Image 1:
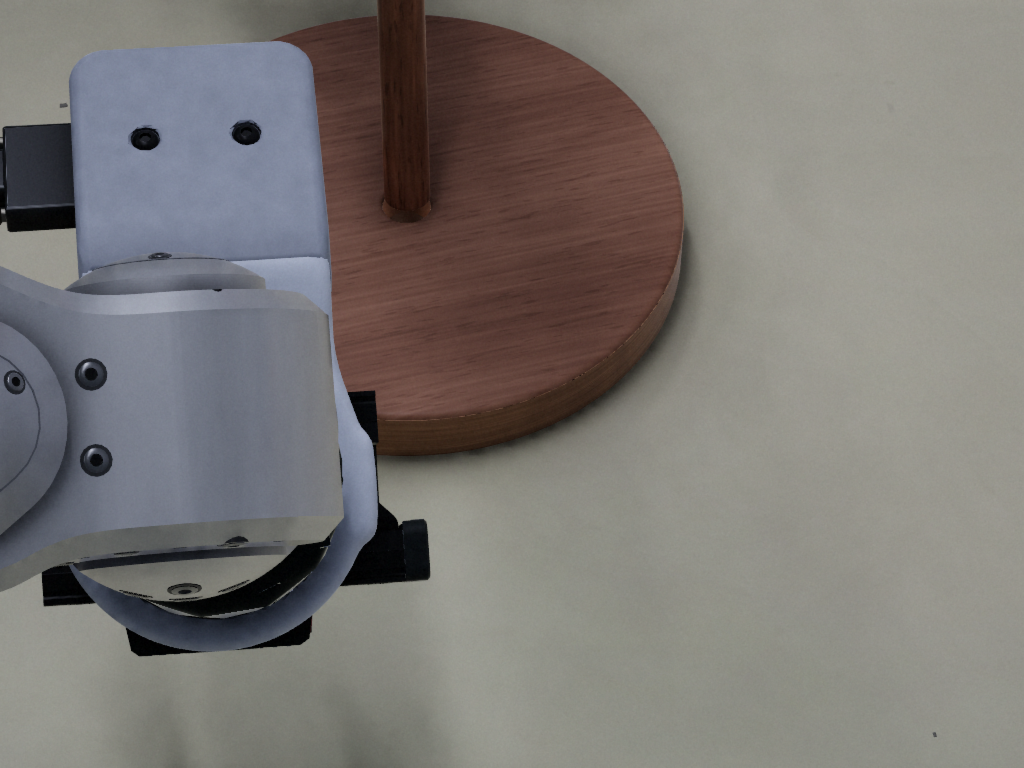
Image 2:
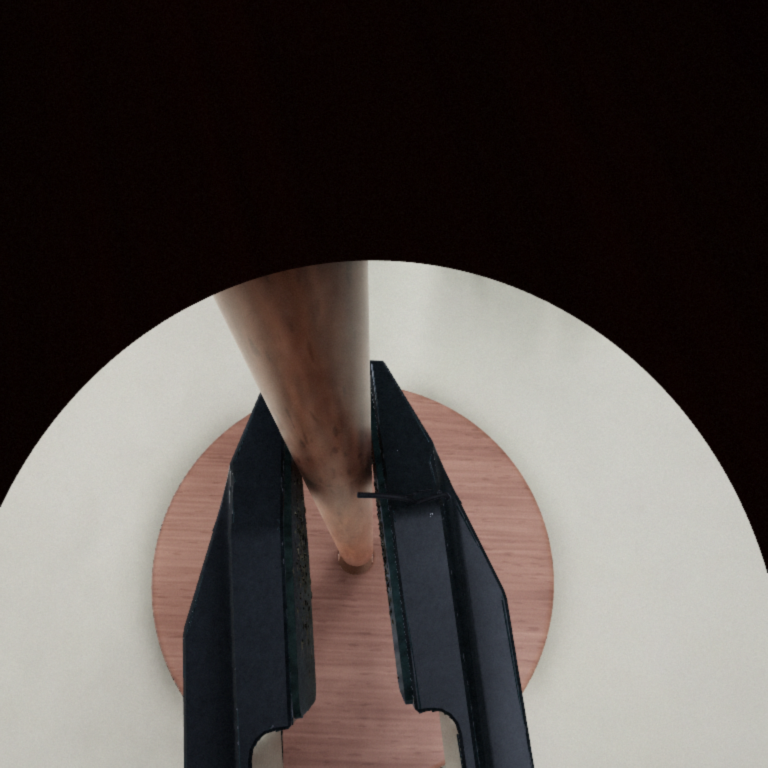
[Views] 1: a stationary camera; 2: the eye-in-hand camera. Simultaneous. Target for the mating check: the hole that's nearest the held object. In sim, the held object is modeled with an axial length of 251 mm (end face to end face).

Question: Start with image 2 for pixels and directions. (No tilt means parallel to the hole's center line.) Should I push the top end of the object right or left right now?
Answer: Right

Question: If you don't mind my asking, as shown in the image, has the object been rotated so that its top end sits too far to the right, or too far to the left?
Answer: Its top end sits 2° too far to the left.

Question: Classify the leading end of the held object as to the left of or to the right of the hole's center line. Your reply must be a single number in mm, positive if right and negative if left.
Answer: +0.3

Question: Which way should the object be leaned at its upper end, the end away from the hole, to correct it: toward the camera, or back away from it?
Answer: Back away from it

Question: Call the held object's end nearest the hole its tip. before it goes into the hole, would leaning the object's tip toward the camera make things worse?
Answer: no

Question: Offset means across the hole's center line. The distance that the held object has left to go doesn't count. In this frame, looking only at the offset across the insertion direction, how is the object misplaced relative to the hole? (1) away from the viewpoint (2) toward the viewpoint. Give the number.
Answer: 1

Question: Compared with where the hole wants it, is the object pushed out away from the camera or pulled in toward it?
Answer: Pushed out
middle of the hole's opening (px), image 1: (406, 203)
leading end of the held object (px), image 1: (407, 198)
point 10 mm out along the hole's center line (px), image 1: (406, 177)
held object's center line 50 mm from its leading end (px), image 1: (401, 37)
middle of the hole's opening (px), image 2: (355, 556)
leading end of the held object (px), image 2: (356, 549)
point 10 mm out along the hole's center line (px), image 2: (355, 548)
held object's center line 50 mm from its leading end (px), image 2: (352, 531)
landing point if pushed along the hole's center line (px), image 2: (356, 552)
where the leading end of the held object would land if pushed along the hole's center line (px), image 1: (407, 208)
